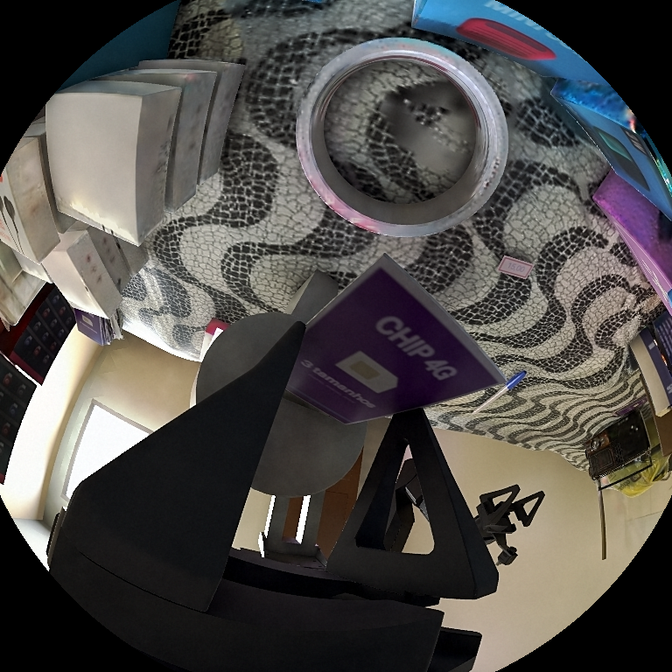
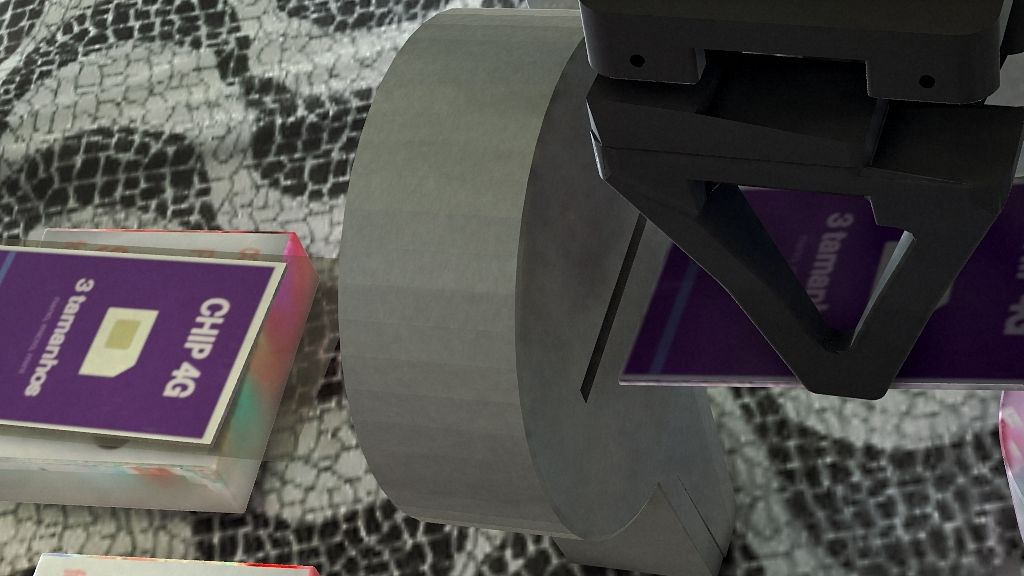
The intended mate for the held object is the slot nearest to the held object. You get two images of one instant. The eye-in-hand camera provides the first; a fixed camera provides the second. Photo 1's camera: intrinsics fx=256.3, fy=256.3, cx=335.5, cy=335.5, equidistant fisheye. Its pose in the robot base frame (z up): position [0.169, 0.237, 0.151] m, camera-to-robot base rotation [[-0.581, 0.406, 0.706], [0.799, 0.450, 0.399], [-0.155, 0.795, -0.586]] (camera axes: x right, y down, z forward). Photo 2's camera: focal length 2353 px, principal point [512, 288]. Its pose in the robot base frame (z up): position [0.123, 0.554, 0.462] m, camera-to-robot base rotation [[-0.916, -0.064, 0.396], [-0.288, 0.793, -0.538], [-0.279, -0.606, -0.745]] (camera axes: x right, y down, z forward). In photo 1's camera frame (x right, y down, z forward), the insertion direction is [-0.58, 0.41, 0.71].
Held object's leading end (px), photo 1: [304, 399]
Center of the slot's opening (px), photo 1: [295, 398]
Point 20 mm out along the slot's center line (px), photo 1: [314, 390]
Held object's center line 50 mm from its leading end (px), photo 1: [364, 373]
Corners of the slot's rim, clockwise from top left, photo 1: [247, 372], [339, 412], [338, 419], [244, 380]
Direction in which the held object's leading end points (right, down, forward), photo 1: [-0.54, 0.38, 0.75]
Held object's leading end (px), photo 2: [656, 282]
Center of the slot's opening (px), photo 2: [623, 277]
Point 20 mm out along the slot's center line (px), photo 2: [717, 283]
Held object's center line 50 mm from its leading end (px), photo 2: [900, 280]
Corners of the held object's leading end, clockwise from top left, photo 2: [690, 187], [692, 193], [619, 384], [617, 377]
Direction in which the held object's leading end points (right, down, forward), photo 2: [-0.91, 0.00, 0.41]
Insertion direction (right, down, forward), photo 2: [-0.92, -0.06, 0.40]
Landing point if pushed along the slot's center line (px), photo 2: [619, 279]
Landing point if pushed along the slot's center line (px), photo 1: [297, 402]

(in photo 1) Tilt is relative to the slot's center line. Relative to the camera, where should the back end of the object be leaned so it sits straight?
Away from the camera

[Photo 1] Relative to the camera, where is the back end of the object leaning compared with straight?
Toward the camera

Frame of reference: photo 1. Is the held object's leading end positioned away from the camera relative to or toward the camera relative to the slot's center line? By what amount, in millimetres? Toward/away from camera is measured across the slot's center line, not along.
Away, 0.3 mm

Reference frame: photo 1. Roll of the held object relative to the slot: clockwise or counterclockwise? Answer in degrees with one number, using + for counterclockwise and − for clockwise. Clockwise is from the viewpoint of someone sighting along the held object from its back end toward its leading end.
-10

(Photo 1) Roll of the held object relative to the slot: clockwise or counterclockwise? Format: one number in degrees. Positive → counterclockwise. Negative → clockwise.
-10

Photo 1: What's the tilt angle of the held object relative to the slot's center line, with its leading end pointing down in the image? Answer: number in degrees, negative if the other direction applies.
-1
